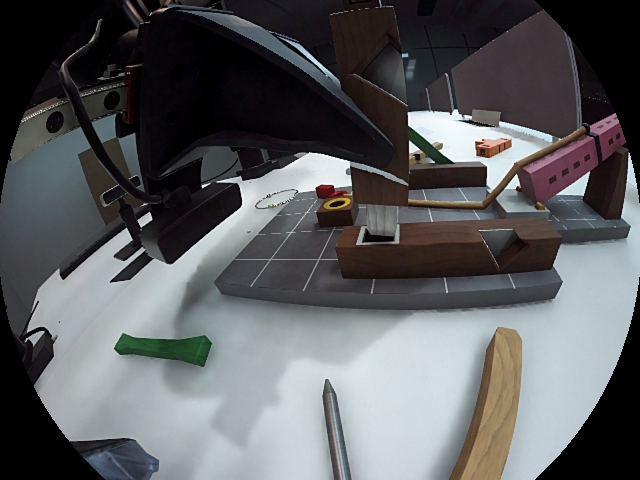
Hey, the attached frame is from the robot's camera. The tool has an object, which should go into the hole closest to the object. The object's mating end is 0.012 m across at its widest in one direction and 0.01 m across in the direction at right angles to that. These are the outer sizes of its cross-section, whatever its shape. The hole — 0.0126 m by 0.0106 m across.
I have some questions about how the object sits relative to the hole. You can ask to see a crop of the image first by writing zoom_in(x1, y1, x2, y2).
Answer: zoom_in(340, 150, 450, 260)
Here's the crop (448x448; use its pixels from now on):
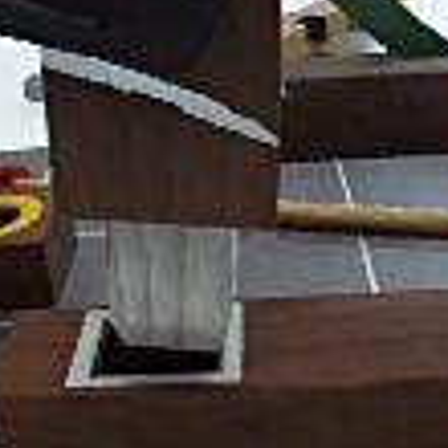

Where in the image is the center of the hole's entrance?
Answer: (158, 343)

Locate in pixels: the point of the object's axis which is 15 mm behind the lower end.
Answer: (174, 196)

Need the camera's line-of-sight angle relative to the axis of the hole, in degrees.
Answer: 59 degrees

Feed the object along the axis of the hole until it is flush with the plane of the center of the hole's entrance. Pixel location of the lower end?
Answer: (176, 346)

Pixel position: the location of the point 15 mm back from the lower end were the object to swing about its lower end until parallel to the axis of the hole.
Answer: (157, 195)

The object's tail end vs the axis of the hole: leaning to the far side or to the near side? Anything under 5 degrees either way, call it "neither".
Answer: neither

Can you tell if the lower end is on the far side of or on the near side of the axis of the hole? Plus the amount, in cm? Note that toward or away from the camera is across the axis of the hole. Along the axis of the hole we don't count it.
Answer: near side, 0.11 cm

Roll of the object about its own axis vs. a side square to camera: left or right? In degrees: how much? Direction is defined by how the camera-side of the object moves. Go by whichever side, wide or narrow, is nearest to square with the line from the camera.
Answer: left, 7 degrees

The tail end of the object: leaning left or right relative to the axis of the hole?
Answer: right

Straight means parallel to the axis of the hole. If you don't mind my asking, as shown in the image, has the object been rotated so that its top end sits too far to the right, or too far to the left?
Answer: Its top end sits 6° too far to the right.
